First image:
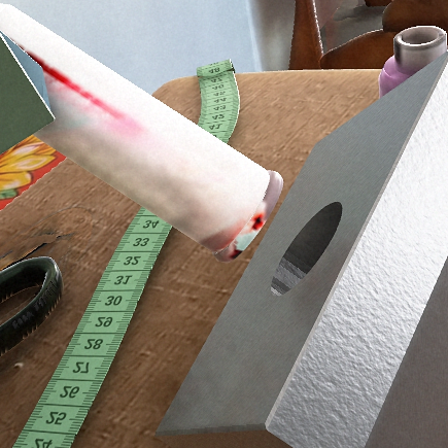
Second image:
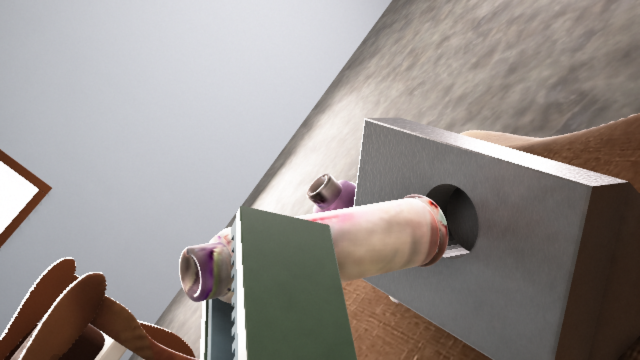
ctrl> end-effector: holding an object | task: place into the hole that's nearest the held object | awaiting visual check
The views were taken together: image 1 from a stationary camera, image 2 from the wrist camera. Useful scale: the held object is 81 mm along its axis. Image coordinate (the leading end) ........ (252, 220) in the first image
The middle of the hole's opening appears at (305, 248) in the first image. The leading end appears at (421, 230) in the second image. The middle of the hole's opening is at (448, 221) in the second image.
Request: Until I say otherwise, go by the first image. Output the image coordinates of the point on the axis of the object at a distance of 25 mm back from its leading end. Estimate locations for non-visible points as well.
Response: (160, 157)
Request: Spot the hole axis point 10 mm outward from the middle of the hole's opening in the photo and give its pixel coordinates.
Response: (270, 223)
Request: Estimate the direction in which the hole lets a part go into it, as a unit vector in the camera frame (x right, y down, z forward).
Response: [0.81, 0.57, 0.16]
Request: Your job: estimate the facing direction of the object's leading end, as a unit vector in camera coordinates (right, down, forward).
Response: [0.82, 0.55, 0.17]
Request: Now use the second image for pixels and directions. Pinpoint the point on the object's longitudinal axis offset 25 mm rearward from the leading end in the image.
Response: (361, 240)
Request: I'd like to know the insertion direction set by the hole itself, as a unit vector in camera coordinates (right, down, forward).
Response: [0.81, -0.06, 0.58]
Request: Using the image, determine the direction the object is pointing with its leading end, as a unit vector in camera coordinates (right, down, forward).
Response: [0.80, -0.07, 0.60]
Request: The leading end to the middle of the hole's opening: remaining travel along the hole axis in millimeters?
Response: 13.8 mm
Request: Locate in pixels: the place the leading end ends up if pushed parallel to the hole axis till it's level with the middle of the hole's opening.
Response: (450, 225)
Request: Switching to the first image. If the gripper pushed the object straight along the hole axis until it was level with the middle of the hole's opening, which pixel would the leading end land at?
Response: (300, 254)
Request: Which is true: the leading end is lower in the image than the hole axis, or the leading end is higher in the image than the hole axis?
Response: lower
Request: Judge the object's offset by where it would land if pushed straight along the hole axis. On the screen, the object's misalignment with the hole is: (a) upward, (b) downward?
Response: (b) downward
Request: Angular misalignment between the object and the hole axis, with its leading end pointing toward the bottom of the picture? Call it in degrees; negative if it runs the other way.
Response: -1
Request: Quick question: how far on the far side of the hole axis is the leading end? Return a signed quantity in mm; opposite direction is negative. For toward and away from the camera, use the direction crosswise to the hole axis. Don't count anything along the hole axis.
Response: 0.2
